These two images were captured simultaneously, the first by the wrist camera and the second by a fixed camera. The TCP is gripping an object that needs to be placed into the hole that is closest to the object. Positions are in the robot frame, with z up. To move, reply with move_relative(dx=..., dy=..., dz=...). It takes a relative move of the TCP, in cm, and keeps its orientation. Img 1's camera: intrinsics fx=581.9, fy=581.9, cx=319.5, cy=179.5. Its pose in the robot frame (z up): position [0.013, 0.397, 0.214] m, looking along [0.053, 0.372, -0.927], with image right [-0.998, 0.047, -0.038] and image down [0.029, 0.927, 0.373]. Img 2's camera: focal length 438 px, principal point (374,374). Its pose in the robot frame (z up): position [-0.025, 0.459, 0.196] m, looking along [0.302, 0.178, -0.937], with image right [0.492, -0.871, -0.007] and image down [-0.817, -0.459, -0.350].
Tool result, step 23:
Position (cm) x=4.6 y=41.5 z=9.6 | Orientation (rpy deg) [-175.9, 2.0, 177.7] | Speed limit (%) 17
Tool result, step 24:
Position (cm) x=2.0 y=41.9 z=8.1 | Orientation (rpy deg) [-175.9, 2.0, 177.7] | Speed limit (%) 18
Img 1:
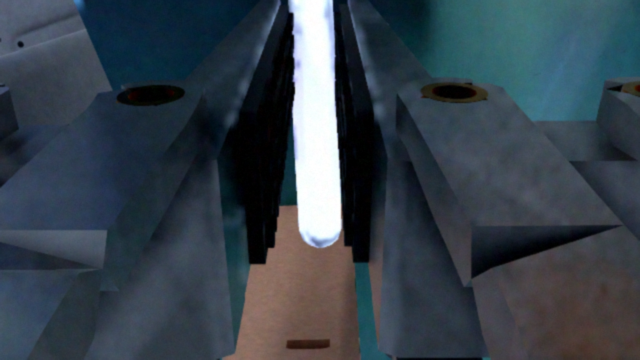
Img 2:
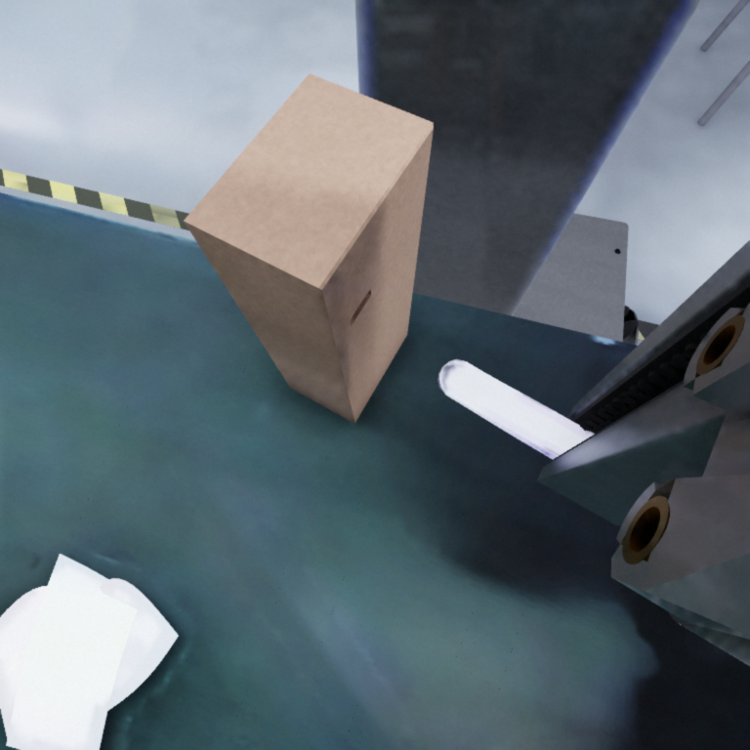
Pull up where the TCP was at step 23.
x=4.6 y=41.5 z=9.6

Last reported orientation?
[-175.9, 2.0, 177.7]

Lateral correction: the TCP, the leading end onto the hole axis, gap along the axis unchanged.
move_relative(dx=0.5, dy=0.0, dz=0.3)

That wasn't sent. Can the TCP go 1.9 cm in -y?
move_relative(dx=0.0, dy=-1.9, dz=0.0)
